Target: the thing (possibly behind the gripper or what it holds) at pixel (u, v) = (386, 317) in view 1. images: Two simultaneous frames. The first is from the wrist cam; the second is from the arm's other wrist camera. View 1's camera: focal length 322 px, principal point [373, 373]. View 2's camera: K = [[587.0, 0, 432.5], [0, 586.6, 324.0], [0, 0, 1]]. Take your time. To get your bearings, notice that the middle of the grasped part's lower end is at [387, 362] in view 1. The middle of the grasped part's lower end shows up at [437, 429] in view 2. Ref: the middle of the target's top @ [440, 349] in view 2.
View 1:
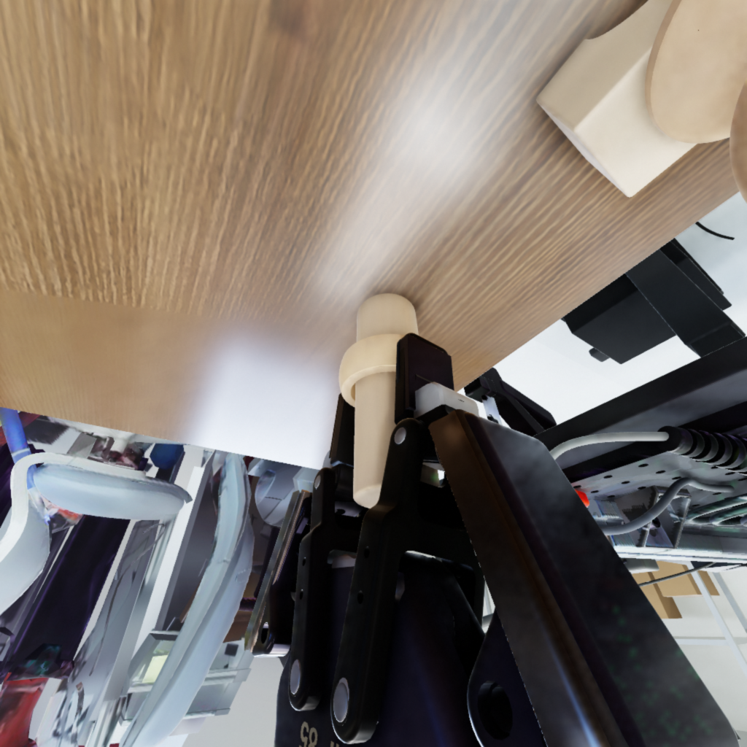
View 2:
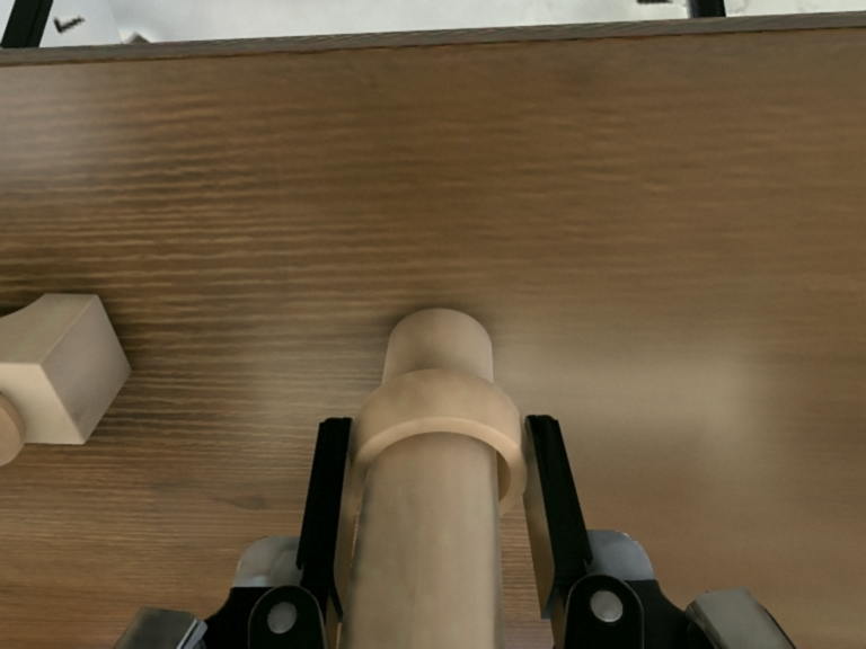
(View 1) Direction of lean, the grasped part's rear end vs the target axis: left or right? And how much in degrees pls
left, 0.7 degrees

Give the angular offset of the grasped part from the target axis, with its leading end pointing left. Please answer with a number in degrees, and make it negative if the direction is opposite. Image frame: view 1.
-0.7

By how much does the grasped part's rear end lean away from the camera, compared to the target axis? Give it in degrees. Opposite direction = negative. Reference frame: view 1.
+4.2

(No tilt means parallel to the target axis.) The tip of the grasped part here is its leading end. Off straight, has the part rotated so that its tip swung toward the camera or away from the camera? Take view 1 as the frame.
Toward the camera

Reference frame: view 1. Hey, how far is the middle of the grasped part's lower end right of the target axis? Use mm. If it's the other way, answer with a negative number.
-0.6

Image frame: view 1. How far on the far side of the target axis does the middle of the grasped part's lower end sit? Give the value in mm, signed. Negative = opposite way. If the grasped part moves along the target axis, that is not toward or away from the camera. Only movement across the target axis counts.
+0.2
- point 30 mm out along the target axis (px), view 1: [388, 362]
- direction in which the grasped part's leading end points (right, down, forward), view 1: [-0.01, -0.83, 0.55]
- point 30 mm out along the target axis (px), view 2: [435, 430]
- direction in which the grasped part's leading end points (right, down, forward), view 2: [-0.02, -0.60, 0.80]
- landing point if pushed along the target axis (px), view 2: [441, 350]
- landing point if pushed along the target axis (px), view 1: [385, 317]

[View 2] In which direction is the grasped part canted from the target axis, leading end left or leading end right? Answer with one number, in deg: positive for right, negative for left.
-3.6

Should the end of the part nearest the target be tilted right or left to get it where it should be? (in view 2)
right
